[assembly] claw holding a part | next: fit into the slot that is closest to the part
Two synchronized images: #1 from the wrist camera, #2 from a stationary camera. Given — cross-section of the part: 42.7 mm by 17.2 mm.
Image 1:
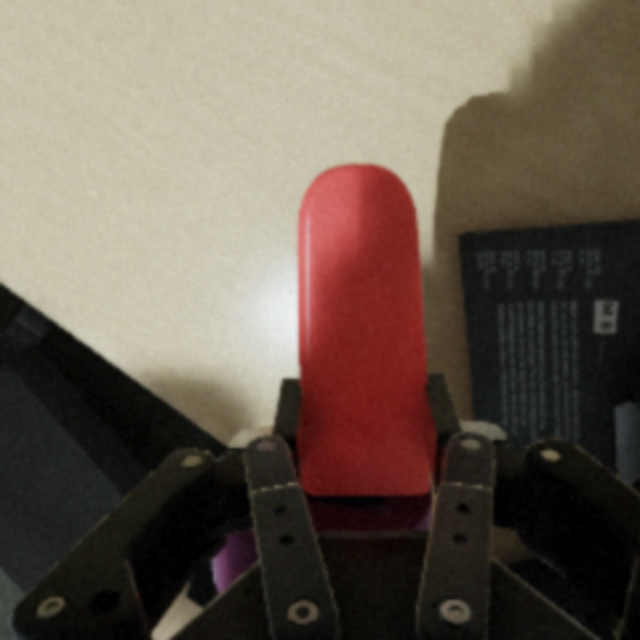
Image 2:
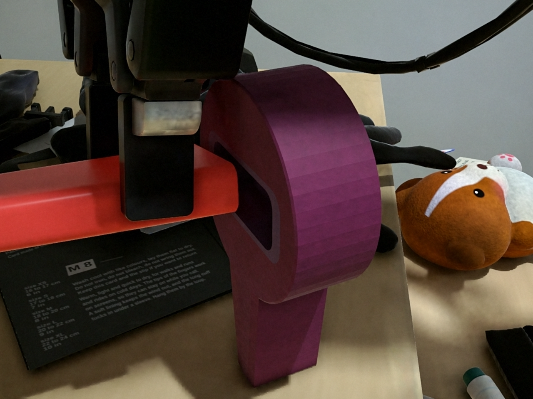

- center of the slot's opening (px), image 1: [319, 484]
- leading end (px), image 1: [366, 481]
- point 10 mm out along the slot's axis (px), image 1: [318, 458]
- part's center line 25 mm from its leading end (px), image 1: [364, 416]
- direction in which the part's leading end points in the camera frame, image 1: [0.06, 0.94, 0.32]
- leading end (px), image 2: [214, 175]
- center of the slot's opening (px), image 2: [241, 192]
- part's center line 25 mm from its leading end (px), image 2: [146, 186]
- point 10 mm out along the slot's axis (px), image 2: [213, 199]
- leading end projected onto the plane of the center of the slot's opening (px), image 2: [222, 173]
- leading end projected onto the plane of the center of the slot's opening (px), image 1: [366, 489]
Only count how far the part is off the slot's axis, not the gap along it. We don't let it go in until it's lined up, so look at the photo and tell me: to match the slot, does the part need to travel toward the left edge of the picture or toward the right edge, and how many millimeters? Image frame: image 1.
Toward the left edge, 16.2 mm
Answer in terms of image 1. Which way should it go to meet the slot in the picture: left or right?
Left
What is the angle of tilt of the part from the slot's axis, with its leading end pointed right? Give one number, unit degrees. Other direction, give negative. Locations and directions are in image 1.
+2
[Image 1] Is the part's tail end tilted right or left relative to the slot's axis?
left
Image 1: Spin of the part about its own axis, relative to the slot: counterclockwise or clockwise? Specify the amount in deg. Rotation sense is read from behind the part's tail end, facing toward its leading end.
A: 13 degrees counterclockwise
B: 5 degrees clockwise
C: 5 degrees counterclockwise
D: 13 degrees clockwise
A
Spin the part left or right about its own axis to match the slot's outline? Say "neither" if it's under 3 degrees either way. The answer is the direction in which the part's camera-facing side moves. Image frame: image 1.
left
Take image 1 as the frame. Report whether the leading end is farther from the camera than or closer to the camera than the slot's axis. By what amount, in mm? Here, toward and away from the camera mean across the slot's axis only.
3.4 mm closer
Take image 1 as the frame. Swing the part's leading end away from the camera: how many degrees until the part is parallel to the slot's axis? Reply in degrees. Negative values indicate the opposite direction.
-4
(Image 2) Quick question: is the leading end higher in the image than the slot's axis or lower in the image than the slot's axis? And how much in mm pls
8.1 mm higher
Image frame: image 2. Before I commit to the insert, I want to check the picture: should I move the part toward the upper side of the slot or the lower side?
Move it toward the lower side in the picture.
